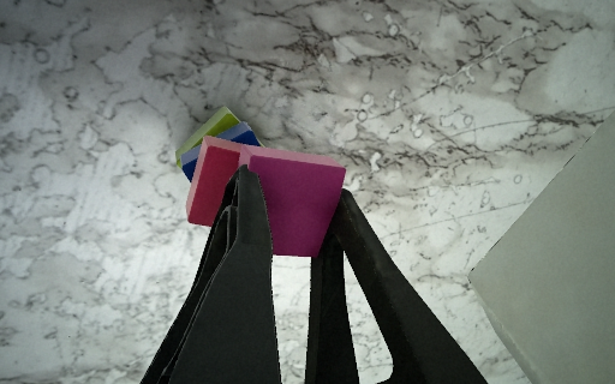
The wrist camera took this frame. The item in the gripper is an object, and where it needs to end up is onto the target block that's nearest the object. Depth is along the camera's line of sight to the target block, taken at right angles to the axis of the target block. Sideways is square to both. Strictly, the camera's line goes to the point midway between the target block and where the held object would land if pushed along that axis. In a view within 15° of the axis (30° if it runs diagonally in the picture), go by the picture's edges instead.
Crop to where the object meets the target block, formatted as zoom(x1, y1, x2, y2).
zoom(120, 30, 420, 330)
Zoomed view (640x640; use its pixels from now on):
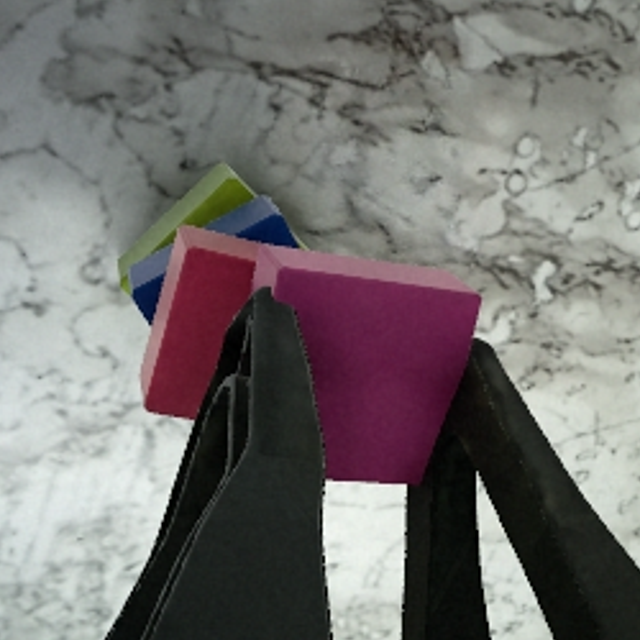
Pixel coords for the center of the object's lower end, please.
(337, 351)
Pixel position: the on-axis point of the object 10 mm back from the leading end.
(355, 374)
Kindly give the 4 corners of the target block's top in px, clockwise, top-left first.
(187, 245), (367, 288), (315, 443), (141, 414)
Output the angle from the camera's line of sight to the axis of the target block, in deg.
24°
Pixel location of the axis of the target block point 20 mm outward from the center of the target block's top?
(278, 400)
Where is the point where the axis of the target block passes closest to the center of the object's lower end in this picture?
(273, 391)
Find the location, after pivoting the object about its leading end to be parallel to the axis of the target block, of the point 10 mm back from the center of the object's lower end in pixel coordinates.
(354, 377)
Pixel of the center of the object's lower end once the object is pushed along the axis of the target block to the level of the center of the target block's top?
(313, 314)
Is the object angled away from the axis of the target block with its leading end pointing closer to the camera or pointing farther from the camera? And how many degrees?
farther, 2°
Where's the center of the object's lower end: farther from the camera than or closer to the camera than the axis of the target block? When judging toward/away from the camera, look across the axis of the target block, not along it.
closer
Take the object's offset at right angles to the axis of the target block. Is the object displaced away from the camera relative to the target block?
No
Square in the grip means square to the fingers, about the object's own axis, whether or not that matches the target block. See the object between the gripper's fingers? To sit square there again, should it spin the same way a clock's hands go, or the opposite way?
It should spin the same way as a clock's hands, by 7°.
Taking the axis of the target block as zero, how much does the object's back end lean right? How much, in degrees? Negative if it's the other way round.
2
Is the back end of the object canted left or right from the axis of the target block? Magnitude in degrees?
right, 2°
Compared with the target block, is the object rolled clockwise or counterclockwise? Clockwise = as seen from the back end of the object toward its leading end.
counterclockwise
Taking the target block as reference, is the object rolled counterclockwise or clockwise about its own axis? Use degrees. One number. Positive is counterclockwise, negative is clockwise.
6
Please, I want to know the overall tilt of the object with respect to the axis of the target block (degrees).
3°
